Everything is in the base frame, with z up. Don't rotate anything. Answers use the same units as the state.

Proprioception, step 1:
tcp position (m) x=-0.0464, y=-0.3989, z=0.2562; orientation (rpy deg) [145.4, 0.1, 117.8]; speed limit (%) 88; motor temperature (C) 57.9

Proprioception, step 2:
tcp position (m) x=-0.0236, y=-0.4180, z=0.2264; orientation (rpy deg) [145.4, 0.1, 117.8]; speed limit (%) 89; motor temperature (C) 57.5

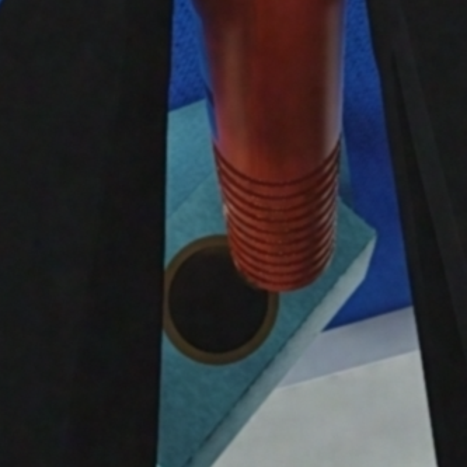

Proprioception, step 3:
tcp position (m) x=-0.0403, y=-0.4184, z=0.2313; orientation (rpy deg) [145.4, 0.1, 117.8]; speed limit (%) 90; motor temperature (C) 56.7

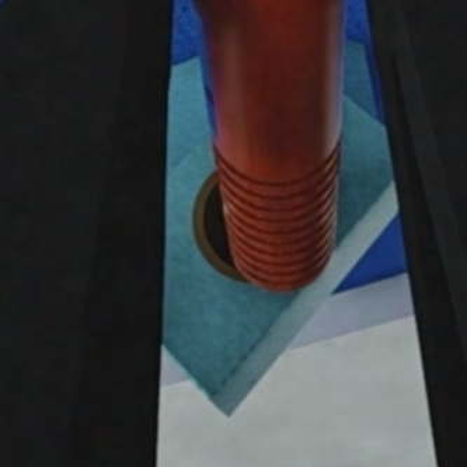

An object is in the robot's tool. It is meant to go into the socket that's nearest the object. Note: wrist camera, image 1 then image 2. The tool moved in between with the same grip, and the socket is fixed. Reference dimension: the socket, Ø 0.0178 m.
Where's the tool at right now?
x=-0.0403, y=-0.4184, z=0.2313
